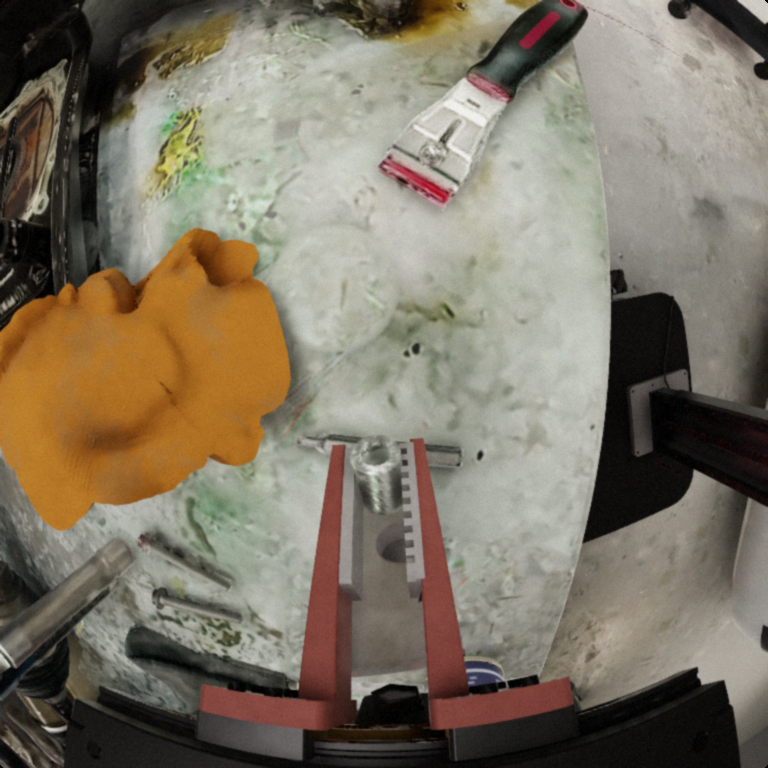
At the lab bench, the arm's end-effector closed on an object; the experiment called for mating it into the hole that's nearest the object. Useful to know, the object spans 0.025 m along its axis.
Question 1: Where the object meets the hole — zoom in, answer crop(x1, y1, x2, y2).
crop(300, 430, 470, 600)
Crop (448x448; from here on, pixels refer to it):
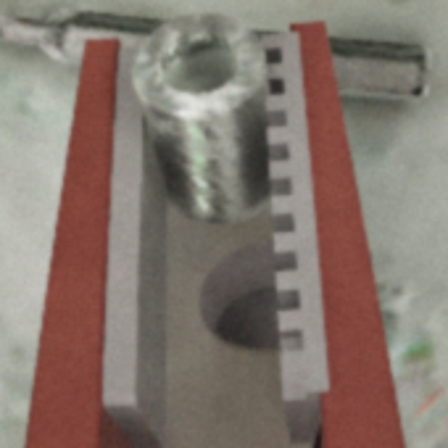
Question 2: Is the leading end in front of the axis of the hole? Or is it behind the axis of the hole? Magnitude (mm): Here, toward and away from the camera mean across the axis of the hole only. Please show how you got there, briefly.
Leading end at (223,180), hole at (262,298)
Gap along the axis ≈ 29.8 mm
Pushed straight in, it lands at (247,289)
Its miss has a component of 12.0 px away from the viewer
Scale that way ≈ 6.01 px/mm
Offset = 12.0 / 6.01 = 2.0 mm
Answer: 2.0 mm behind
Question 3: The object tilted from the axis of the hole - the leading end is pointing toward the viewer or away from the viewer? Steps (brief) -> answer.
If it were straight, the object would be seen about 34° from end-on
It's seen about 29° from end-on
Its back end leans 34 - 29 = 5° toward the viewer, so its leading end points away from the viewer
Answer: away
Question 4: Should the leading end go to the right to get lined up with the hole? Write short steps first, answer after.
Leading end at (223,180), hole at (262,298)
Gap along the axis ≈ 29.8 mm
Pushed straight in, it lands at (247,289)
Its miss has a component of 13.5 px to the left
Scale that way ≈ 6.93 px/mm
Offset = 13.5 / 6.93 = 1.9 mm
Answer: yes
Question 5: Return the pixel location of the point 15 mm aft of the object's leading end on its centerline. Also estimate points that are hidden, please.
(209,116)
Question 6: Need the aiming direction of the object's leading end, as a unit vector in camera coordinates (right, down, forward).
[0.10, 0.72, 0.69]
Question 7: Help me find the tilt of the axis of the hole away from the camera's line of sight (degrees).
26
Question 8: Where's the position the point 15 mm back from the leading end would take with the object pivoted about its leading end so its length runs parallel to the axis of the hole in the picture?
(207,107)
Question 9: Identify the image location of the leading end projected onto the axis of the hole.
(241,190)
